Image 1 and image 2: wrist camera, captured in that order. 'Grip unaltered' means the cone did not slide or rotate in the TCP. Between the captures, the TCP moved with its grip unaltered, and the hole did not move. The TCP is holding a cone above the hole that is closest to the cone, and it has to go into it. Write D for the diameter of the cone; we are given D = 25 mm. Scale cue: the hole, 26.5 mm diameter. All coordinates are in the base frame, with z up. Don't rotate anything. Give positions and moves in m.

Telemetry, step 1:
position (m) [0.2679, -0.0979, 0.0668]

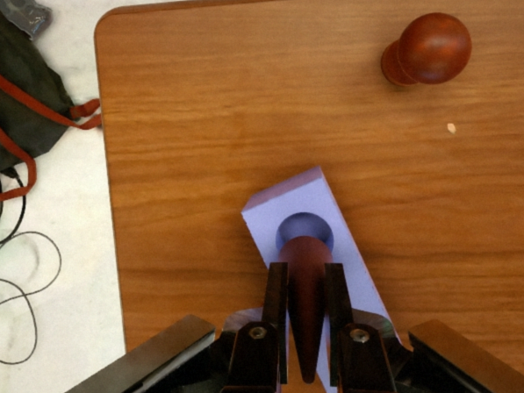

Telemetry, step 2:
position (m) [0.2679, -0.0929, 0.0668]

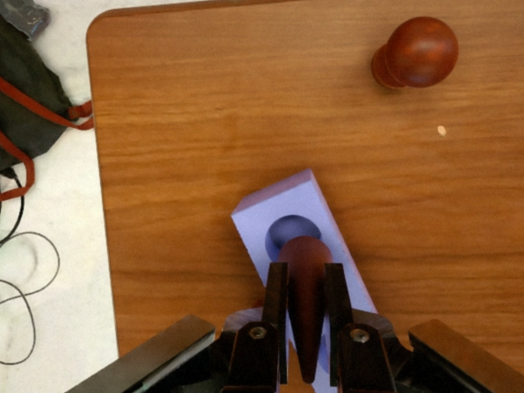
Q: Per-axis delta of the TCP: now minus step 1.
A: [0.0000, 0.0050, 0.0000]
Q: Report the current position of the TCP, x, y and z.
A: [0.2679, -0.0929, 0.0668]
